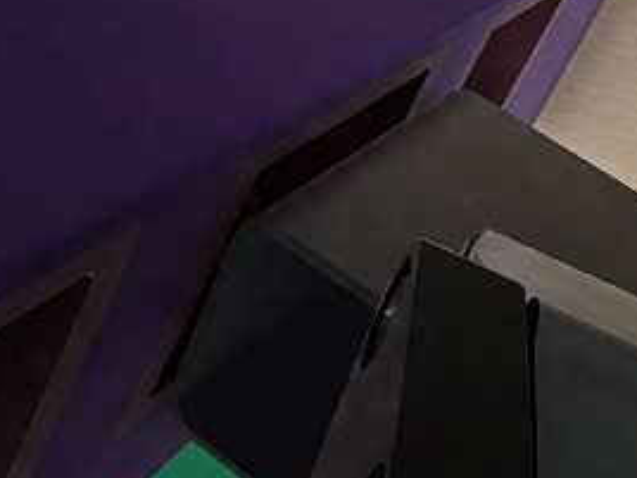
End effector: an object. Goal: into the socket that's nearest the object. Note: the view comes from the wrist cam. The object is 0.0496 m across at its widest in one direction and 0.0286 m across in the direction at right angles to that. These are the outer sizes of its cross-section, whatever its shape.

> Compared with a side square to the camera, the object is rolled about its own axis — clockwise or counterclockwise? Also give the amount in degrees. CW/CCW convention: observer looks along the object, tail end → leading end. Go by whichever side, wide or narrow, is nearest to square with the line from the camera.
Counterclockwise, 34.2°
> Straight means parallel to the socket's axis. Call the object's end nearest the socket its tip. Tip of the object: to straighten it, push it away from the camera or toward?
Toward
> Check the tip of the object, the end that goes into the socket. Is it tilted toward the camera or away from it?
Away from it
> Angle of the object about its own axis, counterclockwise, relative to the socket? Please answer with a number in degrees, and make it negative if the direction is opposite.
+5.1
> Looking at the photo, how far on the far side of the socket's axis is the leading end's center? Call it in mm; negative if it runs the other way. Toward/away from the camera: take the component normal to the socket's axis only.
-5.0
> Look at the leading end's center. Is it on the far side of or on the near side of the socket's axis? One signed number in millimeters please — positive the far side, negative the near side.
-5.0
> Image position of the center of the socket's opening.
[305, 215]
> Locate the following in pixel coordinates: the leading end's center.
[320, 229]
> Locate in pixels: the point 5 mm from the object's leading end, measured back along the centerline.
[354, 253]
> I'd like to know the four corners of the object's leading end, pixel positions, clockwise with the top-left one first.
[241, 212], [451, 81], [374, 241], [160, 410]
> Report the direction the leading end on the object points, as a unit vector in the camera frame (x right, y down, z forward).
[-0.80, -0.51, 0.31]
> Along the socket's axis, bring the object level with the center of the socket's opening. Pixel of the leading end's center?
[296, 213]
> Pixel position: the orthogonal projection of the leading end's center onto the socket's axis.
[328, 230]
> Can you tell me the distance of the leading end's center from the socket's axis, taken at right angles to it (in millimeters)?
5.0 mm
